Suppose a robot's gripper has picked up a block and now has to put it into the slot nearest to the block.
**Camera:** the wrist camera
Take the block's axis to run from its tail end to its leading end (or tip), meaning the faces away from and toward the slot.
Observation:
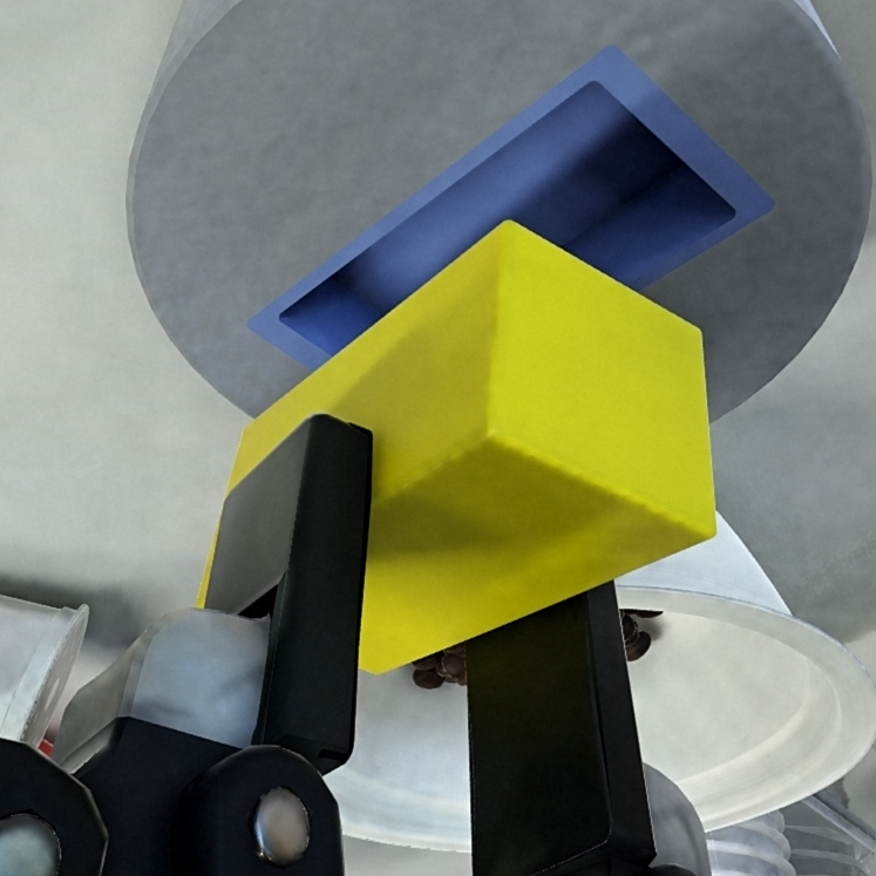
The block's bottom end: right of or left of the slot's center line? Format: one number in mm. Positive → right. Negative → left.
-7.2
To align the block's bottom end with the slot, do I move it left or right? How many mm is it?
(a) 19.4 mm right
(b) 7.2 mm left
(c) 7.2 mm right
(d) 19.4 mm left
c
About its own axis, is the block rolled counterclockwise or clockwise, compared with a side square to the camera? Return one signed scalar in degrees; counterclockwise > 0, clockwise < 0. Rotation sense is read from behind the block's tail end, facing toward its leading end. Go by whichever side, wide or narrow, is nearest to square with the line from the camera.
-34.6
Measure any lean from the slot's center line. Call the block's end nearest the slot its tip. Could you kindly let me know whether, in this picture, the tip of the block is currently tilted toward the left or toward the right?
The tip is tilted toward the right.
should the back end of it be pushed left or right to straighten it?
right
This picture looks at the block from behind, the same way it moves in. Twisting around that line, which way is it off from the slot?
Counterclockwise.
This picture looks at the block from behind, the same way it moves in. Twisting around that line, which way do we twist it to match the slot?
Clockwise.
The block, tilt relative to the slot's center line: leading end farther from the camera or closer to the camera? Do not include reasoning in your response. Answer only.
Closer
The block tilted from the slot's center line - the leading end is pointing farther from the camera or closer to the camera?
Closer
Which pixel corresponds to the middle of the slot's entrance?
[496, 268]
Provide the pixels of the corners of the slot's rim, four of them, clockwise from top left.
[274, 317], [605, 69], [737, 216], [416, 414]
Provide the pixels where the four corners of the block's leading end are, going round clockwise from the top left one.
[242, 426], [518, 204], [701, 330], [402, 502]
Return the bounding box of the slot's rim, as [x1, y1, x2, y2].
[274, 69, 737, 414]
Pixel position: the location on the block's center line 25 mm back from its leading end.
[429, 552]
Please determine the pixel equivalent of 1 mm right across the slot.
6.8
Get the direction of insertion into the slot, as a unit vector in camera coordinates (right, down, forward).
[-0.01, -0.73, 0.69]
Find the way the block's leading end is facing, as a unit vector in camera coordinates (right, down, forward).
[0.10, -0.79, 0.61]
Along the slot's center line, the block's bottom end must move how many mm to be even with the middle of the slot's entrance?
22.4 mm
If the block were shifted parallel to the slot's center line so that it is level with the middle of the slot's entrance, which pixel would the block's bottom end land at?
[448, 270]
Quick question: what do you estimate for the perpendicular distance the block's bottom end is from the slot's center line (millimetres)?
7.2 mm
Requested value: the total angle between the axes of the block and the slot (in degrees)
8.4°
